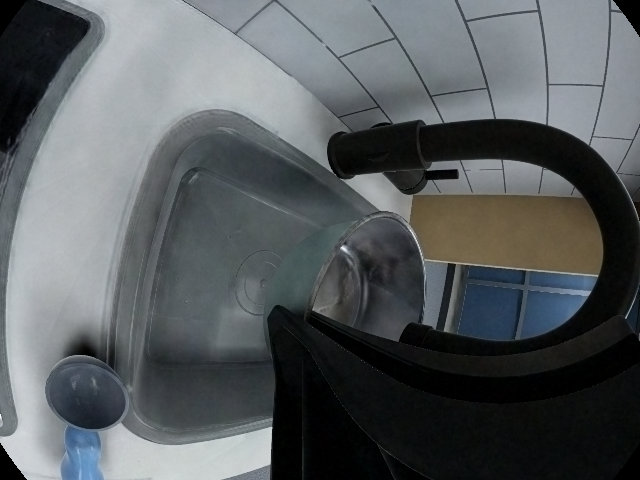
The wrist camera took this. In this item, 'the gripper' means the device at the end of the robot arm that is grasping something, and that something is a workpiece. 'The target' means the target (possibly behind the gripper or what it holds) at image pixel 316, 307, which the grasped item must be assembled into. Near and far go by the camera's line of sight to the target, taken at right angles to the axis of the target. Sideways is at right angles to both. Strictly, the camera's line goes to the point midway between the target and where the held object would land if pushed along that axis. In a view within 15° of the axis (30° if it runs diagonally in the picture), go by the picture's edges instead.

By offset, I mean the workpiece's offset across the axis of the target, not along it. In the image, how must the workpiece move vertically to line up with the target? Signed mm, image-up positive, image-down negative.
-1 mm

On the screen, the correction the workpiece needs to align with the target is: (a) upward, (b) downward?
(b) downward

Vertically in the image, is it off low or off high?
High

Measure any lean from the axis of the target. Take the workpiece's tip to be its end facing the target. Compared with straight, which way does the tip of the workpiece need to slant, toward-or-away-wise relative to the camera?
Toward the camera

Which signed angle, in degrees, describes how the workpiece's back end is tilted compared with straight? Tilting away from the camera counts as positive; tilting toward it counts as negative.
-4°

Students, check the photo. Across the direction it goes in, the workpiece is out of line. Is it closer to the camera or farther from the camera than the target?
Closer

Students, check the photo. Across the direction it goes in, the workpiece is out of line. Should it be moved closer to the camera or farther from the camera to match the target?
Farther

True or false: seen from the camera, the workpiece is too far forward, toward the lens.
True
